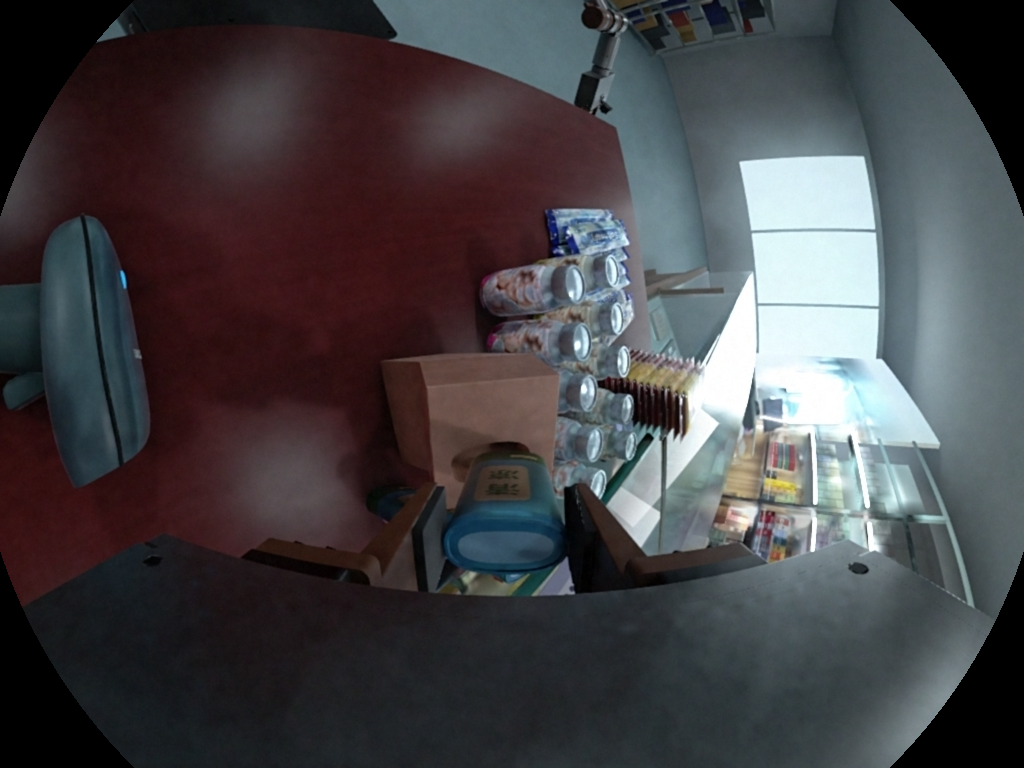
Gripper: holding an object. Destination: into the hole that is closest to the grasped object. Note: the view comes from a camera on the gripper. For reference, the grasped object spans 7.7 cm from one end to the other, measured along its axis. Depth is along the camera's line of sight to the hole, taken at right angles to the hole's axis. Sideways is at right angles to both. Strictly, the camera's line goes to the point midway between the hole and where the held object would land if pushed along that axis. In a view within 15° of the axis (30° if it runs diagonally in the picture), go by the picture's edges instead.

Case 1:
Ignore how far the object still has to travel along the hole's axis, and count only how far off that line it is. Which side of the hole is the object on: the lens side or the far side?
the far side

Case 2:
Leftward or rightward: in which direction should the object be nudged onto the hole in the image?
Leftward

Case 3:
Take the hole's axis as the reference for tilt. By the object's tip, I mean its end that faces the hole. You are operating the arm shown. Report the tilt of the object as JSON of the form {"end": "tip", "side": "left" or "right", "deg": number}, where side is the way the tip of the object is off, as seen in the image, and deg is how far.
{"end": "tip", "side": "right", "deg": 10.3}

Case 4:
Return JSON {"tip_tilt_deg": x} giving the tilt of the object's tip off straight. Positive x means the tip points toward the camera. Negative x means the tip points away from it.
{"tip_tilt_deg": -21.2}

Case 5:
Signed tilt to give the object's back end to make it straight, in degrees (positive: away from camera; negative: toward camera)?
+21.2°
